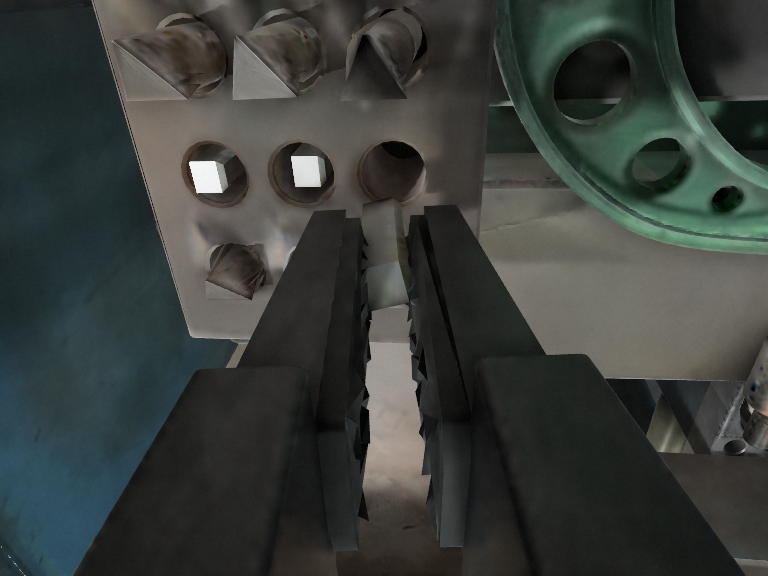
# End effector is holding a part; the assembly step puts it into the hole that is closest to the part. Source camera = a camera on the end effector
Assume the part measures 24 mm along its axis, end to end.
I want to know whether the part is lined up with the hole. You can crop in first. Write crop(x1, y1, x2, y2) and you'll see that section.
crop(270, 70, 500, 300)
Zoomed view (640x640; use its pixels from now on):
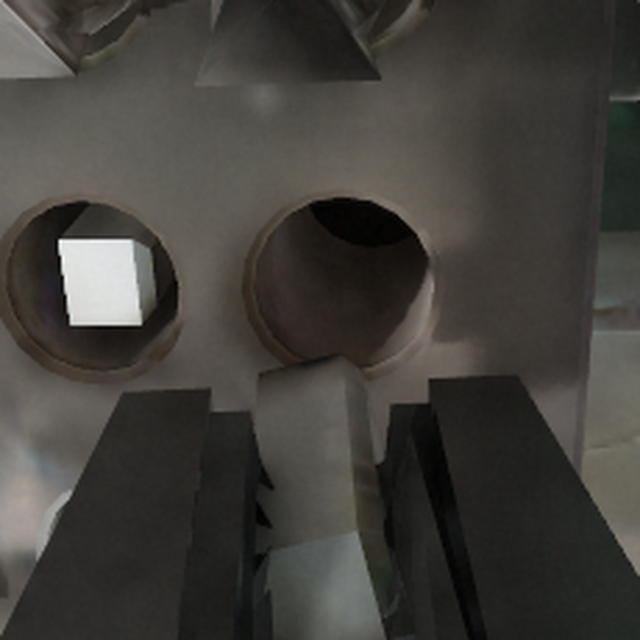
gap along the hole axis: 12.8 mm
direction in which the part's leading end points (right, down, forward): [-0.01, -0.48, 0.87]

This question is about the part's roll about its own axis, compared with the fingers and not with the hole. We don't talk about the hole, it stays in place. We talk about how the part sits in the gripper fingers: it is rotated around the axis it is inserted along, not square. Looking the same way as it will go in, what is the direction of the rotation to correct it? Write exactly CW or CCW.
CW
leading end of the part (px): (320, 408)

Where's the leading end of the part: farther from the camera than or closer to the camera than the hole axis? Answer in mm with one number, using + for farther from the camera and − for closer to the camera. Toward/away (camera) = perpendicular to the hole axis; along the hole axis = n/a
2.8

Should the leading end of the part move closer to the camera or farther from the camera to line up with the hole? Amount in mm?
closer, 2.8 mm
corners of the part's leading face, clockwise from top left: (258, 372), (358, 348), (381, 442), (284, 465)
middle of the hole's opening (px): (342, 289)
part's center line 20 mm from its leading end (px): (326, 563)

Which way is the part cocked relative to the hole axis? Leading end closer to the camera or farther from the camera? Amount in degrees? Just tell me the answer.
farther, 4.0°

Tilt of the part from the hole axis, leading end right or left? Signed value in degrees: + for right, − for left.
-5.7

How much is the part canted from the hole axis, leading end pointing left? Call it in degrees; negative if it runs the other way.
5.7
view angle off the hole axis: 19.3°
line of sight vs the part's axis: 20.9°
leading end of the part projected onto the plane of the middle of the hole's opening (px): (339, 331)
